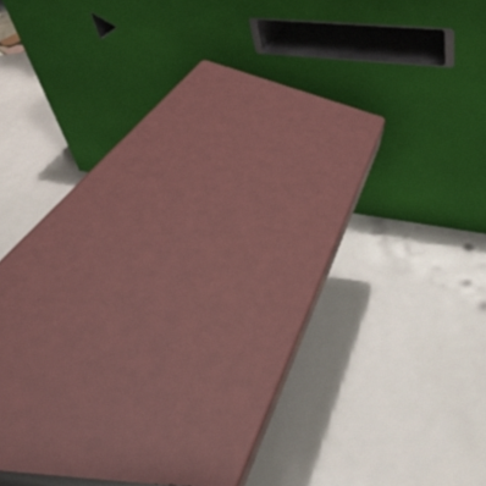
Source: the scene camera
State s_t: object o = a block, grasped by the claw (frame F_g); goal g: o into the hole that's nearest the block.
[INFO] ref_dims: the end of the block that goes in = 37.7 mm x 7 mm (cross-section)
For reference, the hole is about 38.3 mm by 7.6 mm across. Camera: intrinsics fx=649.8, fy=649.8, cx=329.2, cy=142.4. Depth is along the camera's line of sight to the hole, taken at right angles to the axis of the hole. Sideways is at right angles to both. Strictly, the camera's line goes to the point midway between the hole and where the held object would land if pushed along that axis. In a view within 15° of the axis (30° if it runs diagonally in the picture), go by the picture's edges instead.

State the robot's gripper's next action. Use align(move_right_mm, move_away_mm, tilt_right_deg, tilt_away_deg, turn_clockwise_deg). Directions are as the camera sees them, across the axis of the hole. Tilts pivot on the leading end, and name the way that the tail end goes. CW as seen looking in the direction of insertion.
align(2.8, -7.1, 0, 0, -15)

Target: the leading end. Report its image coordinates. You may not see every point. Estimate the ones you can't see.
(291, 101)

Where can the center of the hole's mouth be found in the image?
(347, 41)

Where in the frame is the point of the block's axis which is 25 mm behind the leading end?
(232, 189)

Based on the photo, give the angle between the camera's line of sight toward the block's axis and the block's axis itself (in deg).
42

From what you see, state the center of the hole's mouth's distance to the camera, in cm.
12.9 cm

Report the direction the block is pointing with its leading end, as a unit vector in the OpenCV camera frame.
[0.33, -0.60, 0.73]

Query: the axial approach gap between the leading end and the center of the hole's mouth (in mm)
15.8

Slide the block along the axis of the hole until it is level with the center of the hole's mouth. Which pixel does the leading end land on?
(320, 58)
